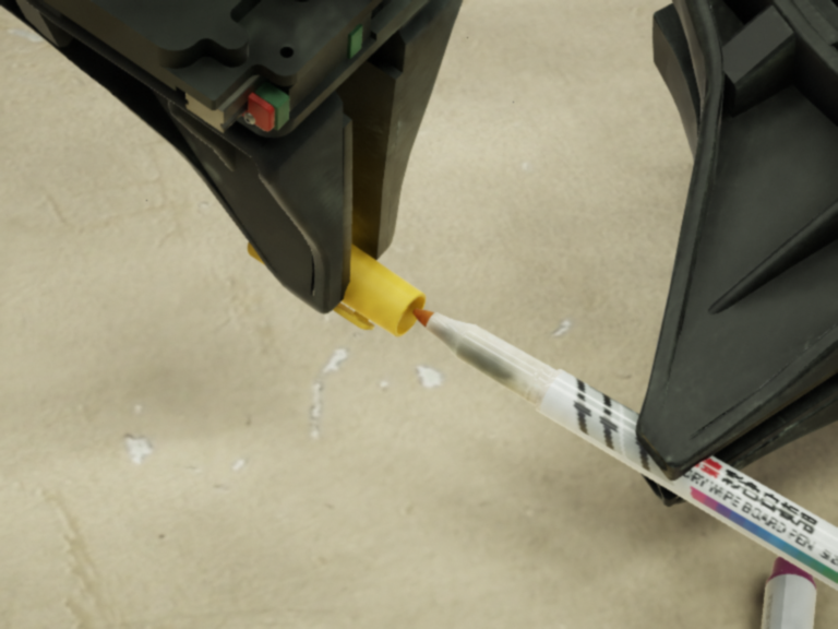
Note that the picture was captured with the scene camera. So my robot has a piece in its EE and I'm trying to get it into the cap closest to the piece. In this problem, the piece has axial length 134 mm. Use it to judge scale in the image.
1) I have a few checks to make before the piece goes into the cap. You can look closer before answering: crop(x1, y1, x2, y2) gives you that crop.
crop(380, 280, 530, 430)
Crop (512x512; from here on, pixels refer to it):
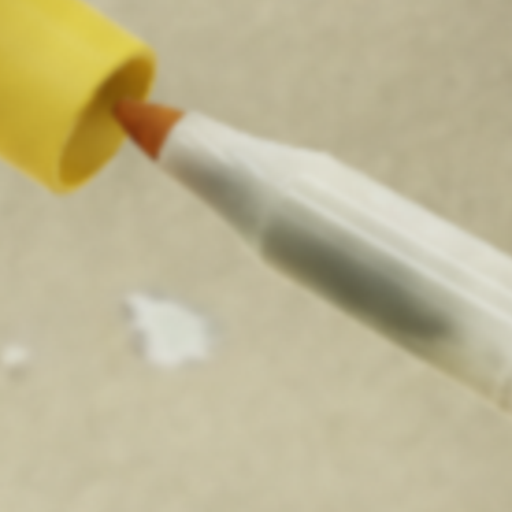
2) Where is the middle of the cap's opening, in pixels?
[104, 121]
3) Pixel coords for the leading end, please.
[115, 105]
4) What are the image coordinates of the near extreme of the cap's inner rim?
[84, 108]
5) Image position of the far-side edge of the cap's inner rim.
[124, 135]
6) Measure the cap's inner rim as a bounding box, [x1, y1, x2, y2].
[57, 57, 151, 185]
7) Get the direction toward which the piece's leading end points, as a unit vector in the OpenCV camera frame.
[-0.82, -0.48, 0.31]
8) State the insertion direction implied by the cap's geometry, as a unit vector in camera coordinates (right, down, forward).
[-0.79, -0.53, 0.31]
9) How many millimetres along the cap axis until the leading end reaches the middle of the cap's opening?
0 mm
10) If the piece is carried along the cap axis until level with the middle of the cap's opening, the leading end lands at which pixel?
[110, 101]
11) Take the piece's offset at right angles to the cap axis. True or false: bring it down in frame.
True
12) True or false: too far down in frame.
False
